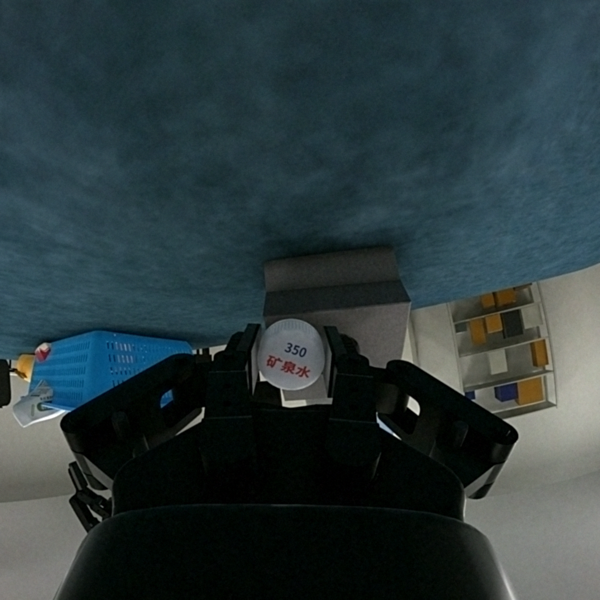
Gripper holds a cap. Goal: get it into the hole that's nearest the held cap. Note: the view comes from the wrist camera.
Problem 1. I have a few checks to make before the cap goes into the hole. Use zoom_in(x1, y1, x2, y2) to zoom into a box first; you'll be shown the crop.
zoom_in(140, 210, 360, 430)
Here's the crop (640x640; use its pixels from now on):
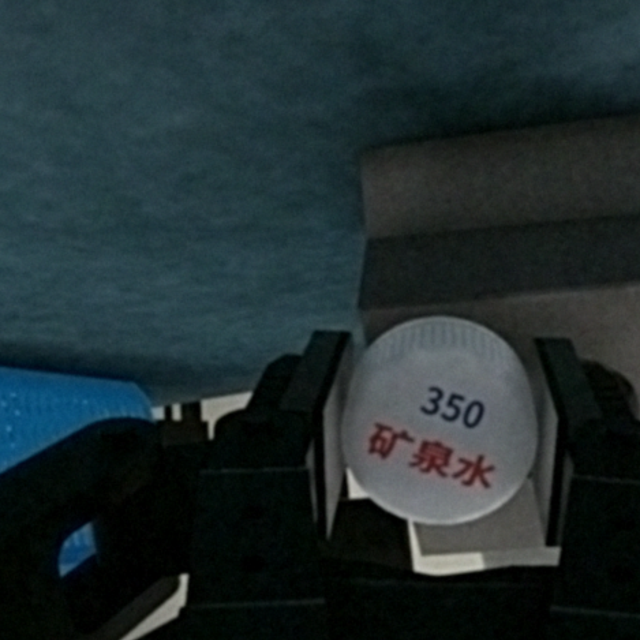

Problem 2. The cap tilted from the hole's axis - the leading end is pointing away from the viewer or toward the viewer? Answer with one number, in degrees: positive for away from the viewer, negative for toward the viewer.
23.7

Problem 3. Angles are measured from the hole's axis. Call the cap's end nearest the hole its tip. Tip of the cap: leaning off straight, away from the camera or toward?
Away

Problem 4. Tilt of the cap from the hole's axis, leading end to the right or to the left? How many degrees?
2.4 deg left

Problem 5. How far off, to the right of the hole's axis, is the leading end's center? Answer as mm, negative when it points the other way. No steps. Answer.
-21.7

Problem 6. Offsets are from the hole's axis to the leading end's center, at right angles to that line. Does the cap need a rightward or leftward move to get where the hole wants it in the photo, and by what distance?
Rightward, 21.7 mm

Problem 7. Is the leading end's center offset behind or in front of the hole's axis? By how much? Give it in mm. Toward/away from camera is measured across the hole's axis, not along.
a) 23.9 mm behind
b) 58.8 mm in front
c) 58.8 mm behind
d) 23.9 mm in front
d

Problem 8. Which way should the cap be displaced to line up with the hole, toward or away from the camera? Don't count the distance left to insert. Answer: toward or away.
away

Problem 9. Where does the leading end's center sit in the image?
(439, 403)

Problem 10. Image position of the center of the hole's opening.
(551, 422)

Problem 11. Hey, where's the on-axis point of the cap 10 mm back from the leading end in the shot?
(439, 425)

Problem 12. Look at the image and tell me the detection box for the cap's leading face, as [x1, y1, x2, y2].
[349, 316, 530, 483]

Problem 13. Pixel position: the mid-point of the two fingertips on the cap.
(440, 397)

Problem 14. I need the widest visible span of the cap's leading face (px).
181

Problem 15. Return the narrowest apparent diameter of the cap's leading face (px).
167

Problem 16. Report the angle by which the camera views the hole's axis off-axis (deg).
47.6

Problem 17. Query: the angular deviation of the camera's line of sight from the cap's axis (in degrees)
22.1

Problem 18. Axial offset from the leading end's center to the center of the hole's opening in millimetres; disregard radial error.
15.8 mm

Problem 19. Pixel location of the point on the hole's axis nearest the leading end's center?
(557, 479)

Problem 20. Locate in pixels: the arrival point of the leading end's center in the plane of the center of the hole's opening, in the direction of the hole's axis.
(441, 345)
